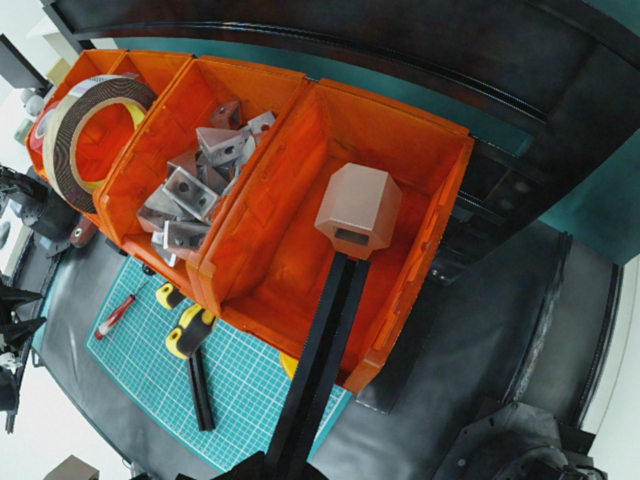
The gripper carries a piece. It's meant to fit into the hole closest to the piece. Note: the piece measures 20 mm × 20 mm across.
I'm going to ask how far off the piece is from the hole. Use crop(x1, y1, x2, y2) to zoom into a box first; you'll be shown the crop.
crop(250, 220, 450, 420)
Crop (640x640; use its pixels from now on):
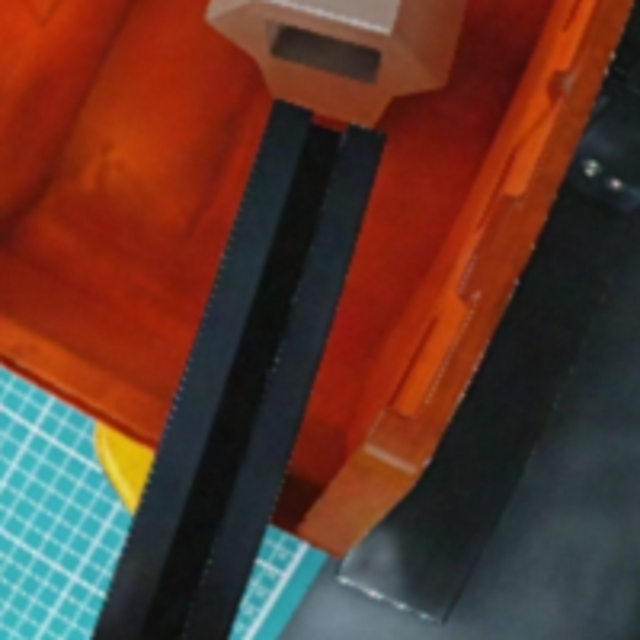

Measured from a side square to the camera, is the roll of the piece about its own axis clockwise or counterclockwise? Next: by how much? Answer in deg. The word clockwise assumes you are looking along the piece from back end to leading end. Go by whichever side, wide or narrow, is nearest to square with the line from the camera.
3.4 degrees clockwise

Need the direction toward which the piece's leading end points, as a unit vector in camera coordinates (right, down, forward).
[0.31, -0.88, 0.36]

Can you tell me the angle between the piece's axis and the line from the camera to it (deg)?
70.7

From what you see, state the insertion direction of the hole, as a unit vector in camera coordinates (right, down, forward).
[0.31, -0.91, 0.26]

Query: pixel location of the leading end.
(322, 133)

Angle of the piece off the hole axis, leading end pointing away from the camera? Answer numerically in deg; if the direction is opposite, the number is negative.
6.1

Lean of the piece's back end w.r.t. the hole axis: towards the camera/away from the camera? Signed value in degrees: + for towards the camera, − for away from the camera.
6.1

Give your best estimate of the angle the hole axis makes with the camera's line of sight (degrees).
72.4

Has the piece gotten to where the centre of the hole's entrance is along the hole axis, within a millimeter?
No

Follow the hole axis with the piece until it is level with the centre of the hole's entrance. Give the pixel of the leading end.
(346, 56)

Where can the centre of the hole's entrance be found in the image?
(322, 53)

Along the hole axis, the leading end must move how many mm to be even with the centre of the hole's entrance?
14.8 mm

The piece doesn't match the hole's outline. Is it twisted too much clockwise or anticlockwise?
clockwise

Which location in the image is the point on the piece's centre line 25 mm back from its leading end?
(280, 268)
